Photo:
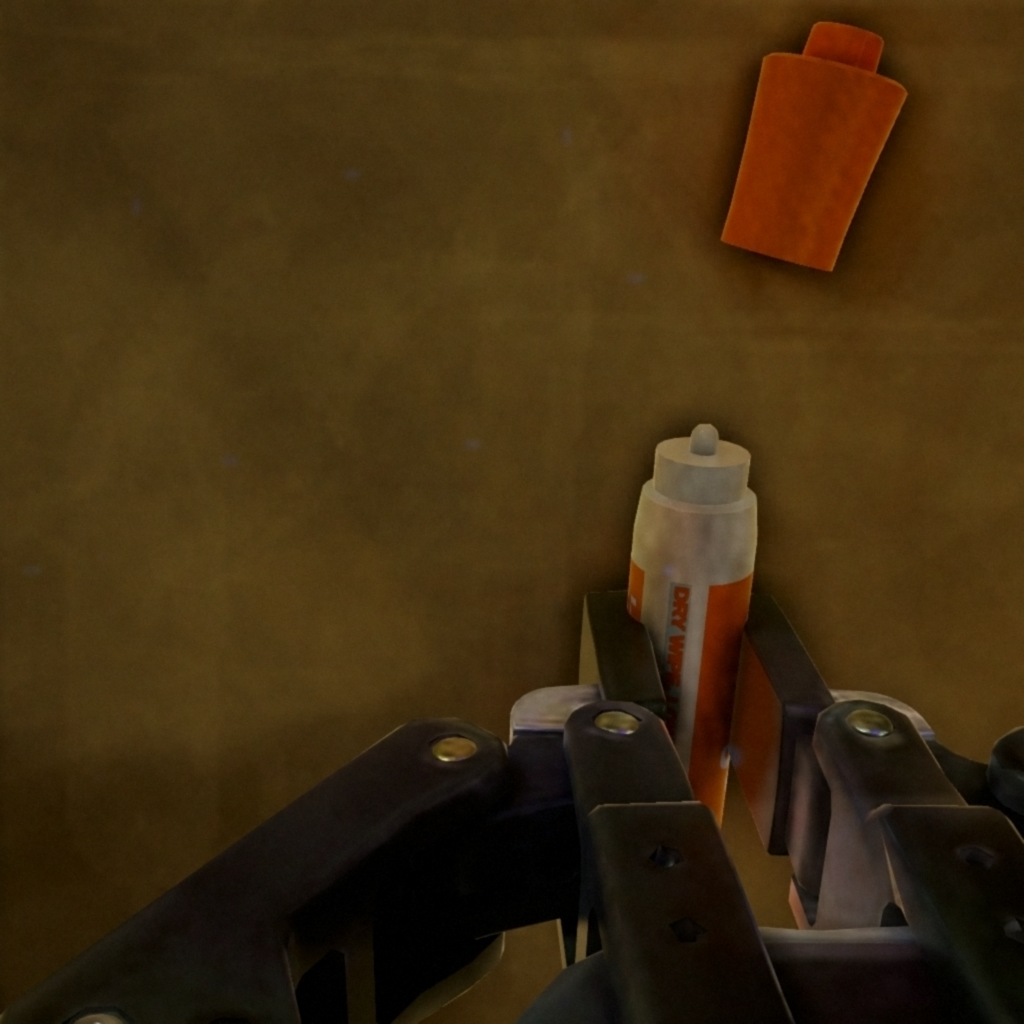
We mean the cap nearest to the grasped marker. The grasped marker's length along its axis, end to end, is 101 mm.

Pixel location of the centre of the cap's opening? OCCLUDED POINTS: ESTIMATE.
(775, 255)
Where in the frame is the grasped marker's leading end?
(706, 424)
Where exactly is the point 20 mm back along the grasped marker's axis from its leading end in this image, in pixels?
(691, 559)
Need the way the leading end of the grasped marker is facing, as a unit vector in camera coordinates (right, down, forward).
[0.03, -0.93, -0.38]
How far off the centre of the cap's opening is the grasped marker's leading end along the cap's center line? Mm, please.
23.1 mm
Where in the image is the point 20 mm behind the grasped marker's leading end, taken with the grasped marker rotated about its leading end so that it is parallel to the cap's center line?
(662, 558)
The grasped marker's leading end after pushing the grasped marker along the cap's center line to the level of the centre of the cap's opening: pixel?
(761, 254)
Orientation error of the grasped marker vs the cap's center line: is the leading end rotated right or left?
Left
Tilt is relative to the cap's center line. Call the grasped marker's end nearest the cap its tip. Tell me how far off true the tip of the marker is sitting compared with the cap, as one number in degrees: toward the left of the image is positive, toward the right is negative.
11.4°
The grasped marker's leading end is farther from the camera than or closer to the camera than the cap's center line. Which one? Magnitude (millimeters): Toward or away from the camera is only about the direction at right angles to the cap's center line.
Can't tell exactly from this view: probably between 16.0 mm closer and 1.0 mm closer. A closer look or another angle would help.
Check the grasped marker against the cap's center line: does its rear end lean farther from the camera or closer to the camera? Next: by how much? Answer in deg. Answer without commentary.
6.3° farther
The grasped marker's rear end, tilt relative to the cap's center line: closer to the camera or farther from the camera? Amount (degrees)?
6.3° farther
